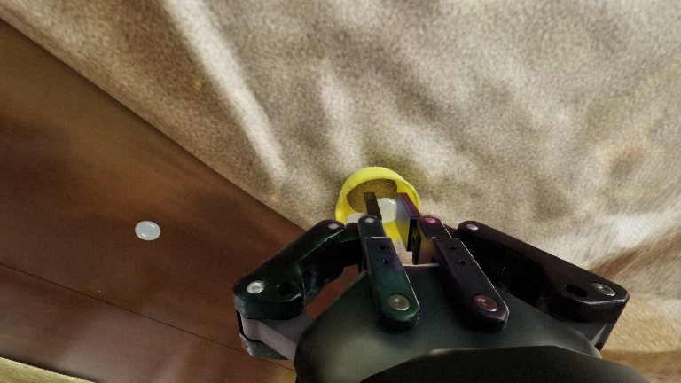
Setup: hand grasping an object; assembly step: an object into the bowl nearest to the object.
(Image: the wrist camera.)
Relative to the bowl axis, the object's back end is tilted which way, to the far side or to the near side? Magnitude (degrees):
1 degree to the far side

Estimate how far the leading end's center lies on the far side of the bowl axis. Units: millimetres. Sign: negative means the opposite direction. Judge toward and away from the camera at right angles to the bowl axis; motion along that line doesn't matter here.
-5.0

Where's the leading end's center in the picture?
(383,207)

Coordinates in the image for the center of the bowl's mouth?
(378,213)

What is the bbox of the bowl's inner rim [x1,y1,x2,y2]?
[339, 178, 416, 243]

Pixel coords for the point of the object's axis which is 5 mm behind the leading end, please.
(385,212)

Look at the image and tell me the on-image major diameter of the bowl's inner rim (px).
78

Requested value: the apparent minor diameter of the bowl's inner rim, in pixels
64

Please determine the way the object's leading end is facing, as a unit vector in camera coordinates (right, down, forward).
[-0.01, -0.51, 0.86]

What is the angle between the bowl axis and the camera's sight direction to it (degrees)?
35

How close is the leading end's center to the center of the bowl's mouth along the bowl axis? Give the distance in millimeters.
2.5 mm

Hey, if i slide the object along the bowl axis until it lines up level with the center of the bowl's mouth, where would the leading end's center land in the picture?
(383,205)
